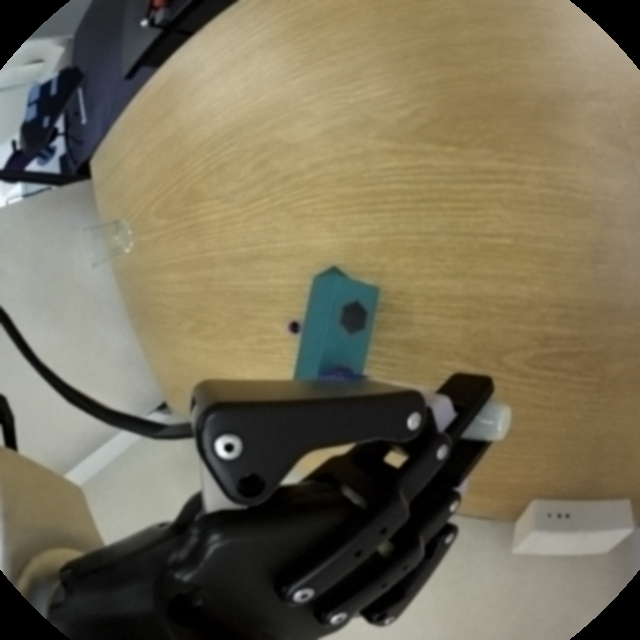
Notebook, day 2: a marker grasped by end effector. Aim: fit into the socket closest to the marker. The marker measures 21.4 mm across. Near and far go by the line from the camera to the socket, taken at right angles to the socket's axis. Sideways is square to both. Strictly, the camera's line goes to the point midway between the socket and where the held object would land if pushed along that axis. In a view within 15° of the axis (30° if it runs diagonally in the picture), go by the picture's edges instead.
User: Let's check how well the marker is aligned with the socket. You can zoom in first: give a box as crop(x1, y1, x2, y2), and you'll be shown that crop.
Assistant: crop(260, 320, 370, 430)
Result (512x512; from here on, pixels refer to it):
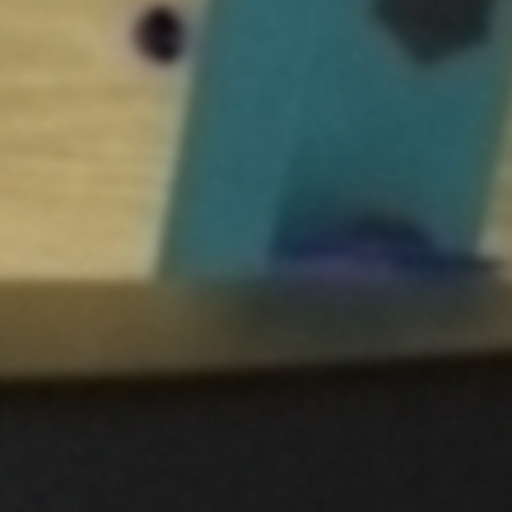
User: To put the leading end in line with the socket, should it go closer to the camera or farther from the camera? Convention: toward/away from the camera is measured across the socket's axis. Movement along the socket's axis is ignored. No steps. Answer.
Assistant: farther
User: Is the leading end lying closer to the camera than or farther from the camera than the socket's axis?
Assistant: closer
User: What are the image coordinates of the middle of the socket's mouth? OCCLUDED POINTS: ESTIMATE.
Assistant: (376, 292)
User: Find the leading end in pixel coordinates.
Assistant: (301, 291)
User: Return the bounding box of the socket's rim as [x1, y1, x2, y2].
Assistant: [306, 216, 442, 365]
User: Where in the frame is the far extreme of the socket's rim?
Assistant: (430, 323)
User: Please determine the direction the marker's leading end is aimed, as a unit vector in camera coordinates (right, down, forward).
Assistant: [-0.54, 0.04, 0.84]
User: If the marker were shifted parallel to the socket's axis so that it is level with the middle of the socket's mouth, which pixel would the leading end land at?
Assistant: (296, 288)
